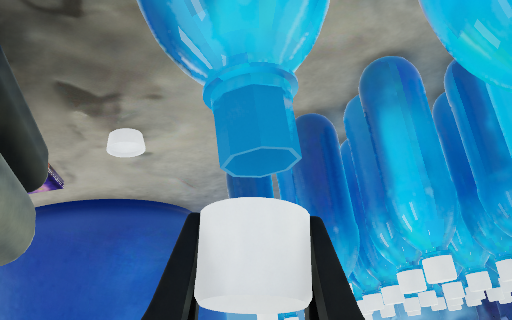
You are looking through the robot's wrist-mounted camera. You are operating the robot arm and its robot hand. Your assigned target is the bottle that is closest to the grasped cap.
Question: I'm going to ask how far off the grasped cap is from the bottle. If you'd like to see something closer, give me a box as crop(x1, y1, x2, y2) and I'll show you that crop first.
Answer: crop(100, 10, 410, 320)
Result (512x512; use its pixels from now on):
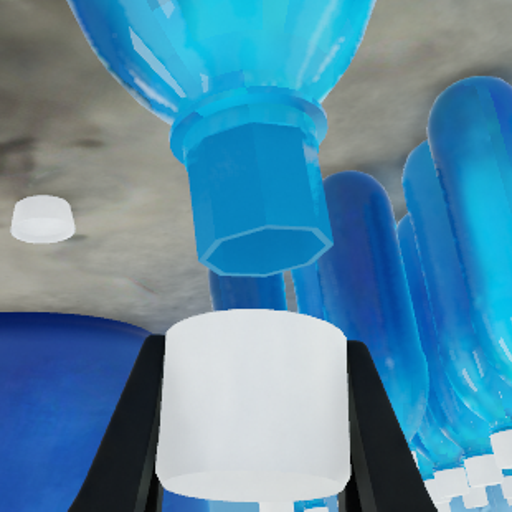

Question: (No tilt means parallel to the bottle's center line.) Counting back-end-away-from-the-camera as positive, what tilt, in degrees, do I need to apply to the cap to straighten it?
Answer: 4 degrees

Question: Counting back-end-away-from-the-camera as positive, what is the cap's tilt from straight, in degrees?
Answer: -4 degrees

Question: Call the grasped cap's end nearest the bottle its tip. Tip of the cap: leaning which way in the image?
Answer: Right

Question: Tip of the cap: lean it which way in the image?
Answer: Left

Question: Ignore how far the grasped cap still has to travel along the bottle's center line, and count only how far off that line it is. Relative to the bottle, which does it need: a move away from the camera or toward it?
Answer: away

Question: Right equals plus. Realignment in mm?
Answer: 4.1 mm

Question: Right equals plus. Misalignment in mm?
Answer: -4.1 mm
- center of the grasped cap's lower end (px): [255, 342]
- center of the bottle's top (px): [266, 252]
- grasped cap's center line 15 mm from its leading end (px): [254, 430]
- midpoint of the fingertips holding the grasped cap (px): [255, 351]
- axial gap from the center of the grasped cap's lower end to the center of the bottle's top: 0.0188 m
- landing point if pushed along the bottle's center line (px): [241, 241]
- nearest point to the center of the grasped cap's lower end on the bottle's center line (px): [280, 349]
